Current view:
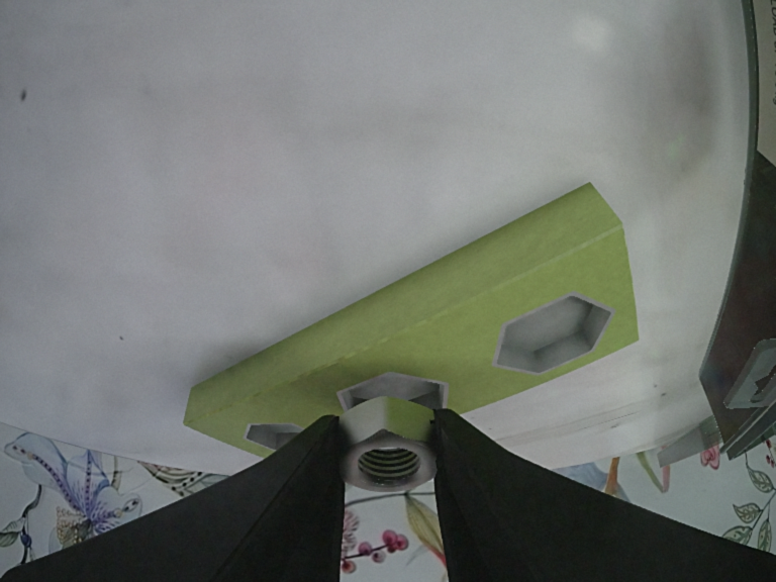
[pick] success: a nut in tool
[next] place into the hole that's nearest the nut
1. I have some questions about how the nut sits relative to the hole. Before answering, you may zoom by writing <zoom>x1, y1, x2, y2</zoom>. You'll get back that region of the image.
<zoom>260, 300, 490, 530</zoom>
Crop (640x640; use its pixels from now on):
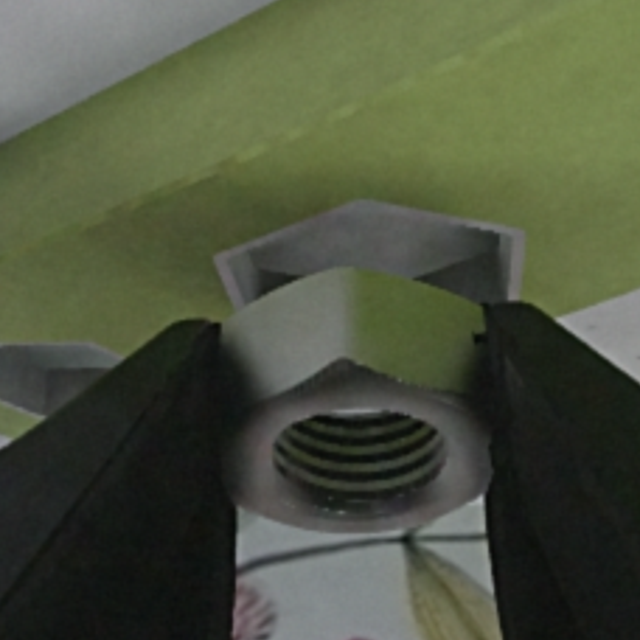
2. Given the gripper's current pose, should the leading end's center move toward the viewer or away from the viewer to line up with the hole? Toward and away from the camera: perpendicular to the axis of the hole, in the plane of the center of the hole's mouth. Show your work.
Leading end at x=354, y=358, hole at x=375, y=285
Gap along the axis ≈ 11.4 mm
Pushed straight in, it lands at x=347, y=247
Its miss has a component of 39.2 px toward the viewer
Scale that way ≈ 4.63 px/mm
Offset = 39.2 / 4.63 = 8.5 mm
So: Away
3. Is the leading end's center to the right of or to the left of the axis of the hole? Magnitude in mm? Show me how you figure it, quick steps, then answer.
Leading end at x=354, y=358, hole at x=375, y=285
Gap along the axis ≈ 11.4 mm
Pushed straight in, it lands at x=347, y=247
Its miss has a component of 24.9 px to the left
Scale that way ≈ 10.23 px/mm
Offset = 24.9 / 10.23 = 2.4 mm
So: 2.4 mm left
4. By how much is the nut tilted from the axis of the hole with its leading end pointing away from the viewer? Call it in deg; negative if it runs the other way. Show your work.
If it were straight, the nut would be seen about 68° from end-on
It's seen about 51° from end-on
Its back end leans 68 - 51 = 17° toward the viewer, so its leading end points away from the viewer
So: 17
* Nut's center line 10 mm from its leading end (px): x=358, y=449
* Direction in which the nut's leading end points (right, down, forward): [-0.03, -0.50, 0.87]
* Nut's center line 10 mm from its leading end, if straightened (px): x=360, y=463
